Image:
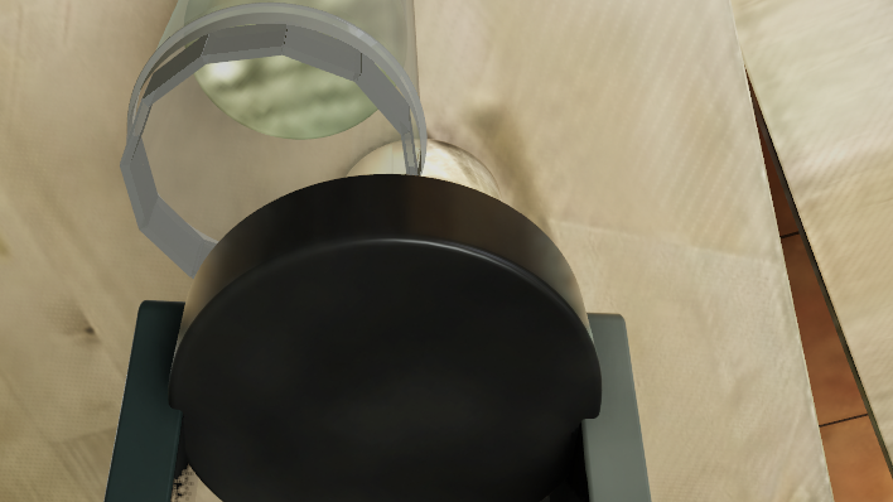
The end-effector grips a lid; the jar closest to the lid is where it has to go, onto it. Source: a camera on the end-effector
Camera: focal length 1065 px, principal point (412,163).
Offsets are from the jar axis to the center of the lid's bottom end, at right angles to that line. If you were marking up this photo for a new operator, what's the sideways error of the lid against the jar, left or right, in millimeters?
Right, 17.3 mm
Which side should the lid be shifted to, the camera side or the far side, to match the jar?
The camera side, 2.4 mm.
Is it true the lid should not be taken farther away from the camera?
Yes
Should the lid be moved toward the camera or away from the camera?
toward the camera
